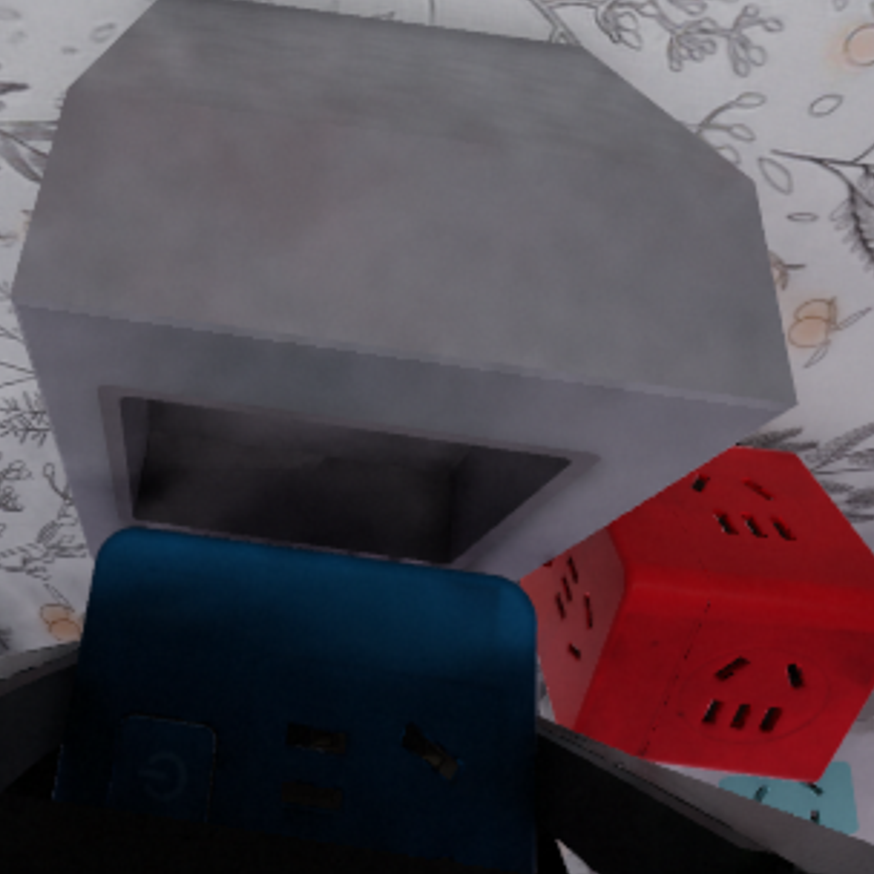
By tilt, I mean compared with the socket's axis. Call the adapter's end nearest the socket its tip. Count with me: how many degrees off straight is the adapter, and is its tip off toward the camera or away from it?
7.7 degrees, toward the camera.
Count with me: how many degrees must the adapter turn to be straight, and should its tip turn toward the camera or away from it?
7.7 degrees, away from the camera.
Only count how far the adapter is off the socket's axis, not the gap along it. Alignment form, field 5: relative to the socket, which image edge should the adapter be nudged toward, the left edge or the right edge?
Right edge
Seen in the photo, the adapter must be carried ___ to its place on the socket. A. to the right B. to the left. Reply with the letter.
A
